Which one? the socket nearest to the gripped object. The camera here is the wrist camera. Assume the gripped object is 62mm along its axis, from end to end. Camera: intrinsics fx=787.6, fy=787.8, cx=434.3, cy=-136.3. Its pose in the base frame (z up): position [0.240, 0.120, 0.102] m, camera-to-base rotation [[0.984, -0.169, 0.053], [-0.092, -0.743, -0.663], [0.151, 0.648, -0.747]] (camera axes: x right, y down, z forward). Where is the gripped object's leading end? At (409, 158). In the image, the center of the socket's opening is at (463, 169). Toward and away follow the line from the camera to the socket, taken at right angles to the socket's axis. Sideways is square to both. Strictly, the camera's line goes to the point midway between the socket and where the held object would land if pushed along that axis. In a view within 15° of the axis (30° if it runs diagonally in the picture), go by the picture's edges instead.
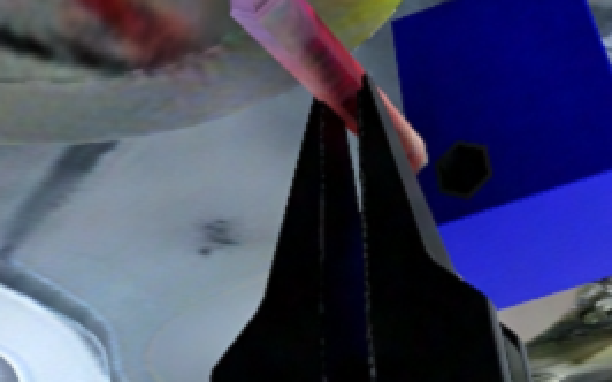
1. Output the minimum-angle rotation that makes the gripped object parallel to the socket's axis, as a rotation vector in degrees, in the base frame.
[-9, -2, 4]

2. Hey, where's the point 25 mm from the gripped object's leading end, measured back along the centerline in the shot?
(363, 108)

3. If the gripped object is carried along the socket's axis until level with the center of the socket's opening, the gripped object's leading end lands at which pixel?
(421, 172)

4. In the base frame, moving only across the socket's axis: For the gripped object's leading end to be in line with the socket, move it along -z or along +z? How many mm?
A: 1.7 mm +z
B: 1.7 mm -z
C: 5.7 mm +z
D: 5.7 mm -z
A

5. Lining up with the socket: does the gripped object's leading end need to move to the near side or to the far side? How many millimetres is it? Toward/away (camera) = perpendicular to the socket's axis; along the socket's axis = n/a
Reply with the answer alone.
4.8 mm to the near side

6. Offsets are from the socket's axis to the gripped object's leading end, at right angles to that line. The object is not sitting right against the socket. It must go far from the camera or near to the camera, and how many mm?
Near to the camera, by 4.8 mm.

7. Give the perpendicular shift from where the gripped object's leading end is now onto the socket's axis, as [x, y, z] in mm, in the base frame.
[7.2, 1.9, 1.7]

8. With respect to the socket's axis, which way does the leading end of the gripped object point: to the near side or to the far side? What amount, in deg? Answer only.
10 degrees to the far side

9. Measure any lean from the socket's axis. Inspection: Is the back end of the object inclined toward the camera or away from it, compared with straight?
The back end is inclined 10° toward the camera.
